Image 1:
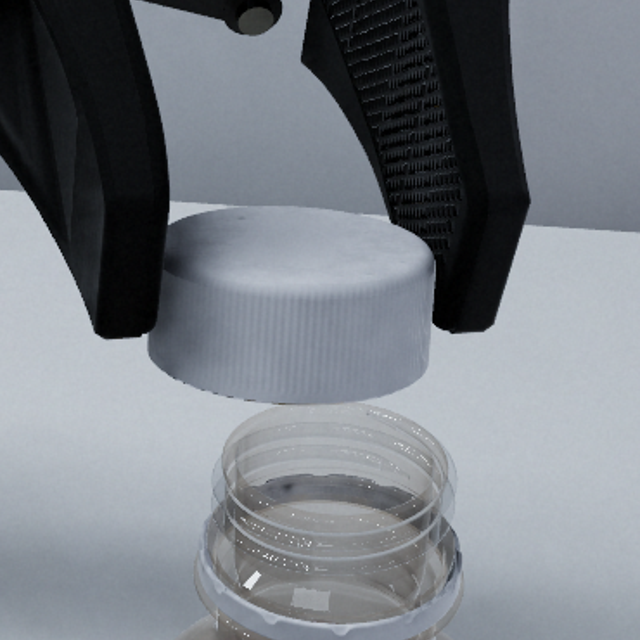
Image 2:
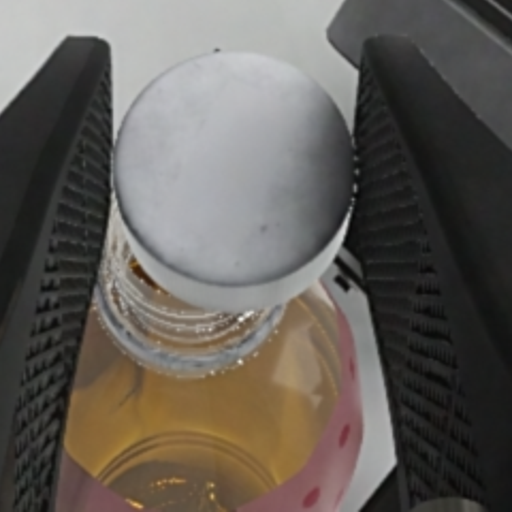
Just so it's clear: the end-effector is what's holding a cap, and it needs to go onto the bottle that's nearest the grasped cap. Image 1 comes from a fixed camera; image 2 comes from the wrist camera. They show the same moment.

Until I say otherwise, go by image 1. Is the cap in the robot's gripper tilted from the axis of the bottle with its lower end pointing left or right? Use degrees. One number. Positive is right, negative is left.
0

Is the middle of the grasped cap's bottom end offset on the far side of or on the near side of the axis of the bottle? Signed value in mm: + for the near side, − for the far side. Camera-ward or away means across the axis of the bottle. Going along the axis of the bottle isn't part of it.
0

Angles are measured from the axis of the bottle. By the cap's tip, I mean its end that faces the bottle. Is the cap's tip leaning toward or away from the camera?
It's leaning toward the camera.

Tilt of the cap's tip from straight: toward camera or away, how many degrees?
Toward, 10°
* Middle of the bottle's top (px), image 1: (336,455)
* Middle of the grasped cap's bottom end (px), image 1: (287,354)
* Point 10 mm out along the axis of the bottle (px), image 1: (341,376)
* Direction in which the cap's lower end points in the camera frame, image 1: [-0.04, 0.96, 0.29]
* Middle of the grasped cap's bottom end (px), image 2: (234,193)
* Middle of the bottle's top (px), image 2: (191,223)
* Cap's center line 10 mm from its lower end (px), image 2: (233,164)
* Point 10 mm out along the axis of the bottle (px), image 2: (192,187)
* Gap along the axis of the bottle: 12 mm
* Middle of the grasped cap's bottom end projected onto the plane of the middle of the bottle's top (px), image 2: (230,237)
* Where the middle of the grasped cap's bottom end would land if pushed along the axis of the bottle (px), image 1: (283,450)
